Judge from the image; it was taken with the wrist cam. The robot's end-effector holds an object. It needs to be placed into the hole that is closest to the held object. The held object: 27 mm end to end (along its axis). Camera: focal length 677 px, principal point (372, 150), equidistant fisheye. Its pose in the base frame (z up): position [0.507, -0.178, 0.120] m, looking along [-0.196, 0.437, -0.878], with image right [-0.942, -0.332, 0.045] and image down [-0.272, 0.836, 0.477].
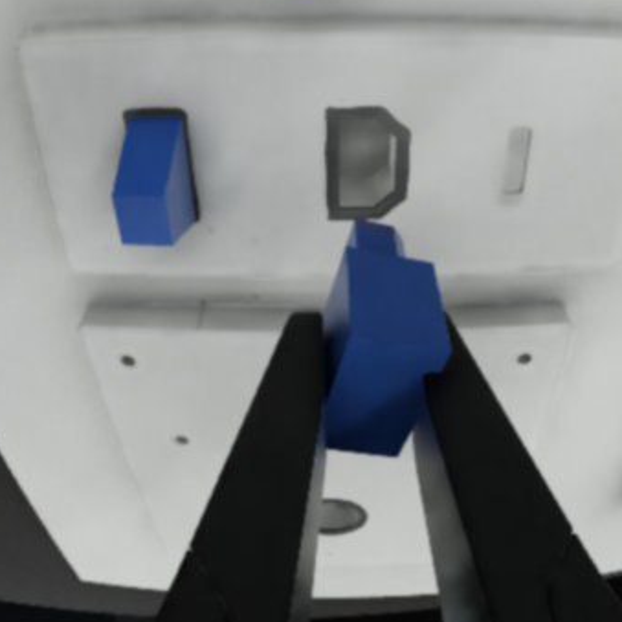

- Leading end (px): (365, 267)
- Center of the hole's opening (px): (367, 166)
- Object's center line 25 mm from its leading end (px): (375, 392)
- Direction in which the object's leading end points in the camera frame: [-0.06, -0.48, 0.88]
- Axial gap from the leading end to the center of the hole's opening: 24 mm
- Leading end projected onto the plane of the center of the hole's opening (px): (360, 183)
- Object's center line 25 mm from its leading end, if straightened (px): (372, 392)
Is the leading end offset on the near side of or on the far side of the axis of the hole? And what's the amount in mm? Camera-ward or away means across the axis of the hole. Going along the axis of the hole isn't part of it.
Far side, 4 mm
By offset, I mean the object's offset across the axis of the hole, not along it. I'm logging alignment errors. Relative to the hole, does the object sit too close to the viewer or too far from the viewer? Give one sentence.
It sits too far from the viewer.
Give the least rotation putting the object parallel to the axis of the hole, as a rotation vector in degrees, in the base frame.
[0, 1, 0]
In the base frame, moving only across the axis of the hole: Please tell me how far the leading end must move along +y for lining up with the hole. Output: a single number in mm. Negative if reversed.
-4
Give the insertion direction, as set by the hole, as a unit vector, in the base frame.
[0.00, 0.00, -1.00]
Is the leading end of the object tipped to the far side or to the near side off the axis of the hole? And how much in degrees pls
0 degrees
